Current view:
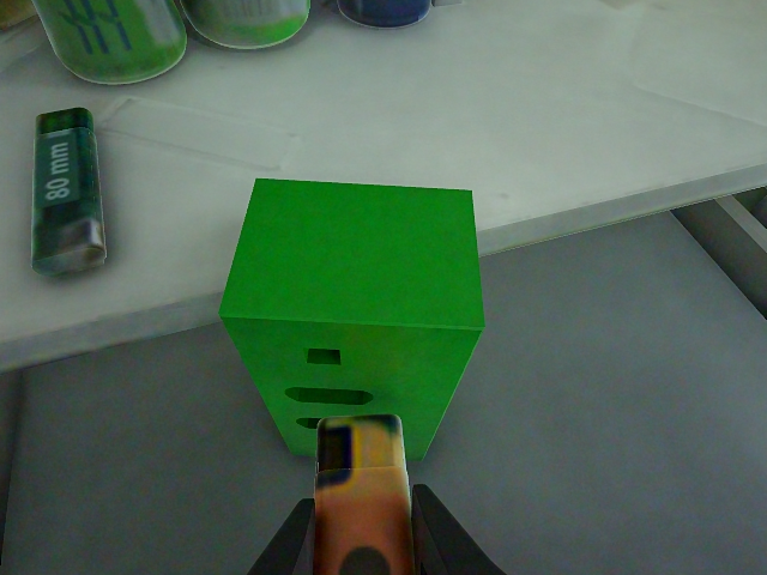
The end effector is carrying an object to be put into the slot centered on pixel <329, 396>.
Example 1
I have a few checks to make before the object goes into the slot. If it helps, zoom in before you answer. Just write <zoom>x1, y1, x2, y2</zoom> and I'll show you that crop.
<zoom>230, 265, 540, 575</zoom>
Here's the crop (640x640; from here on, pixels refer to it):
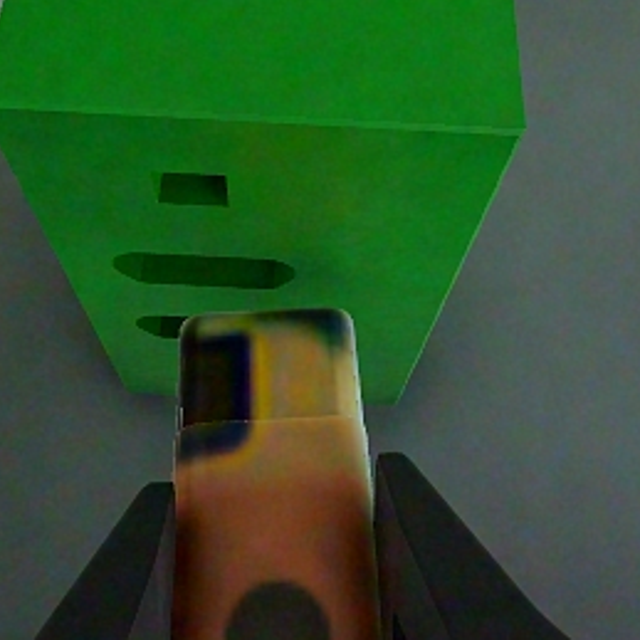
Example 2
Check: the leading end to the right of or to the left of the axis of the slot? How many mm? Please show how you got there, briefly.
Leading end at (266, 323), slot at (204, 271)
Gap along the axis ≈ 7.2 mm
Pushed straight in, it lands at (270, 270)
Its miss has a component of 65.3 px to the right
Scale that way ≈ 7.42 px/mm
Offset = 65.3 / 7.42 = 8.8 mm
=> right, 8.8 mm
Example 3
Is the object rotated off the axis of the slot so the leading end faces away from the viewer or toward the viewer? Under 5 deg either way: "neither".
away
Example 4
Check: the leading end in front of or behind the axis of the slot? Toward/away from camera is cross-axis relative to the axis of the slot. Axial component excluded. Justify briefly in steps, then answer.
Leading end at (266, 323), slot at (204, 271)
Gap along the axis ≈ 7.2 mm
Pushed straight in, it lands at (270, 270)
Its miss has a component of 6.3 px toward the viewer
Scale that way ≈ 2.61 px/mm
Offset = 6.3 / 2.61 = 2.4 mm
=> in front
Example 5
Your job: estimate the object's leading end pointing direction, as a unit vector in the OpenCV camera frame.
[-0.07, -0.72, 0.69]
